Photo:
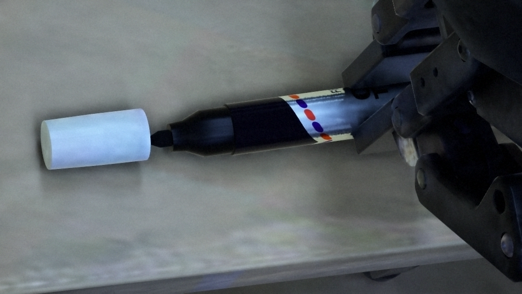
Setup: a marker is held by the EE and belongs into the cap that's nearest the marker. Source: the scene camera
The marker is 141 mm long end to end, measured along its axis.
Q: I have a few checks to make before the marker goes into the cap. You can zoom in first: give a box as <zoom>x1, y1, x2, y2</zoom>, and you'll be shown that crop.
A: <zoom>130, 90, 270, 230</zoom>
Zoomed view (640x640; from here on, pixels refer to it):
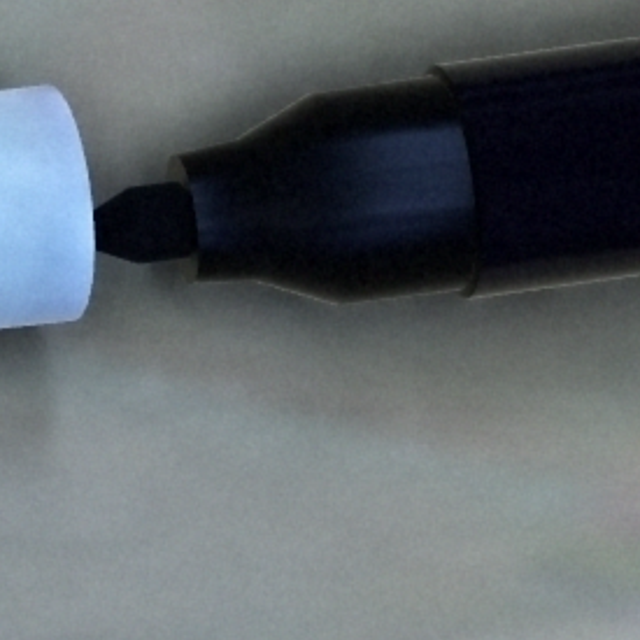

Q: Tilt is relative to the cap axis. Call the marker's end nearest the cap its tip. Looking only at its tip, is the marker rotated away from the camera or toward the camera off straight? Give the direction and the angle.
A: Away from the camera, 3.6°

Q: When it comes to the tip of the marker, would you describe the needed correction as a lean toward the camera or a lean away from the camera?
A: Toward

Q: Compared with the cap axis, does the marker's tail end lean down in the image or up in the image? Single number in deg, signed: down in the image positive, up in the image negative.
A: -1.3

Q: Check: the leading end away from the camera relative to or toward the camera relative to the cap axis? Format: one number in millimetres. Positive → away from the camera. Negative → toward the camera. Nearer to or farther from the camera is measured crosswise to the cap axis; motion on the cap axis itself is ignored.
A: 1.2
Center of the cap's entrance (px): [60, 202]
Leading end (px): [80, 233]
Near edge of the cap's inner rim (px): [90, 199]
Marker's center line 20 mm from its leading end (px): [395, 189]
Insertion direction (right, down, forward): [-0.94, 0.11, -0.33]
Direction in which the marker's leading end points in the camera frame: [-0.95, 0.13, -0.27]
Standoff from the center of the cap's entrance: 1.4 mm
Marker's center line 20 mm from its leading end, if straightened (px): [391, 197]
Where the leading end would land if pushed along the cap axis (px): [58, 235]
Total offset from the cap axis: 2.3 mm
